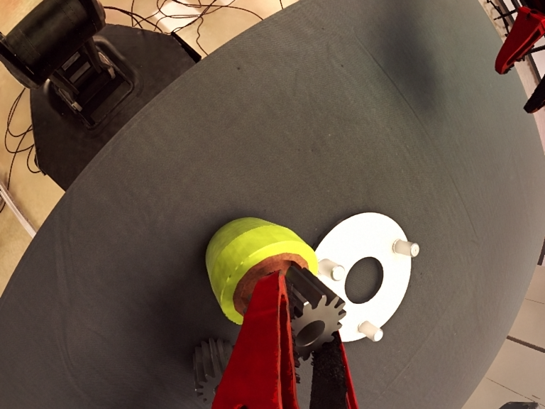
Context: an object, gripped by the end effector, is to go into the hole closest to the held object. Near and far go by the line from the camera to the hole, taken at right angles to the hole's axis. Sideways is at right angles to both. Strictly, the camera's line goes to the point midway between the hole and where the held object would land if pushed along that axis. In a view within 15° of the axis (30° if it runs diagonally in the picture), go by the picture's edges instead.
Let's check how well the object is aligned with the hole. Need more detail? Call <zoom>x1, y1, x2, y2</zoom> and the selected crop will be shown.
<zoom>150, 180, 330, 360</zoom>
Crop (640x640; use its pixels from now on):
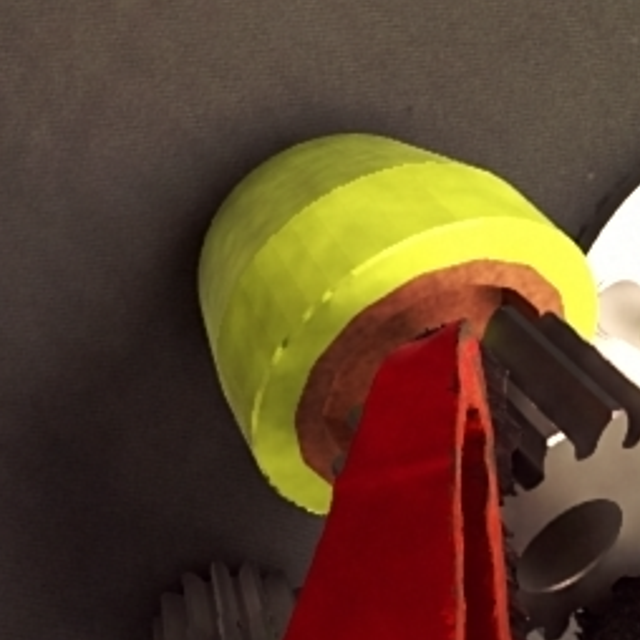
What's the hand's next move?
Tilt the object's rear end 2.3 deg left and 4.9 deg farther from the camera, pivoting on its leading end. Move the object 0.0005 m right and 0.0180 m farther from the camera. Then push it straight in.
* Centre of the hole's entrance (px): (439, 386)
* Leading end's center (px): (469, 431)
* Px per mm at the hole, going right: 5.8
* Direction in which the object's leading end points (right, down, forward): [-0.47, -0.32, 0.83]
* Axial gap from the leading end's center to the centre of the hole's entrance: 0.0239 m
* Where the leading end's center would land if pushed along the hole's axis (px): (395, 332)
